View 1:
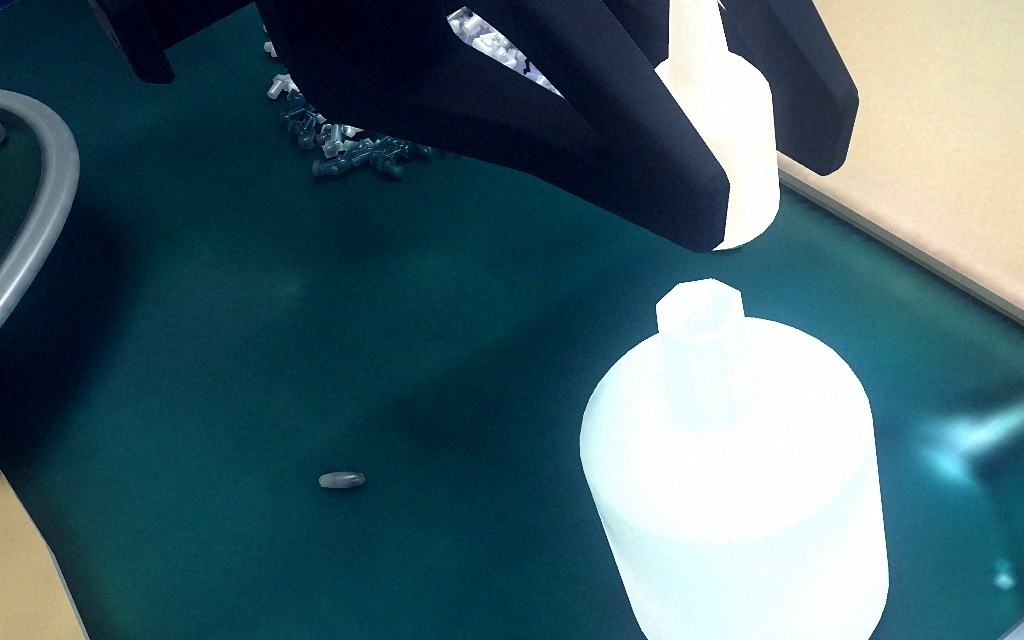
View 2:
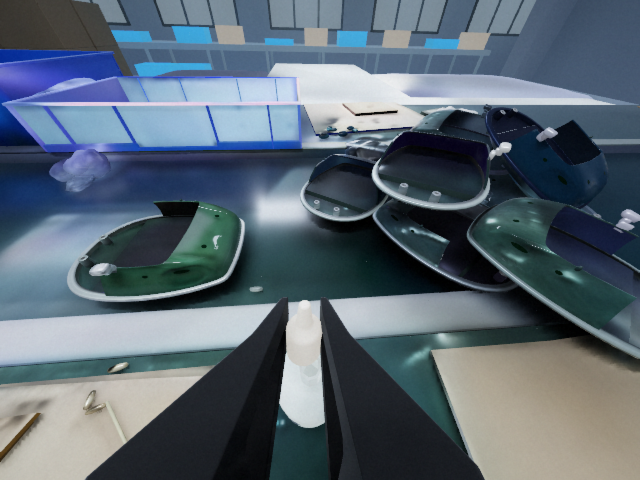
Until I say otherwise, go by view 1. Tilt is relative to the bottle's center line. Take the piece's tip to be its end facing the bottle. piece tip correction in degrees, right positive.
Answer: 4
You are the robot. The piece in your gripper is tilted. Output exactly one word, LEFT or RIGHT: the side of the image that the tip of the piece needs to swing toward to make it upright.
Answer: RIGHT
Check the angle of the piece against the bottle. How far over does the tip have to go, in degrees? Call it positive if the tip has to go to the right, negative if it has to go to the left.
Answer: +4°
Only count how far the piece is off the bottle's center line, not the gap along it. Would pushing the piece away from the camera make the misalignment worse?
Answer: No
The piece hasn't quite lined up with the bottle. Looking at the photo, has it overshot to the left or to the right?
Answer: It has overshot to the right.
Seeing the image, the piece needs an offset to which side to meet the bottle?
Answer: The left
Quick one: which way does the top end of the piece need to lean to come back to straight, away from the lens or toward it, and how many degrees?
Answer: Away from the lens, 8°
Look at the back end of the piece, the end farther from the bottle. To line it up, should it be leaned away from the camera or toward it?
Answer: Away
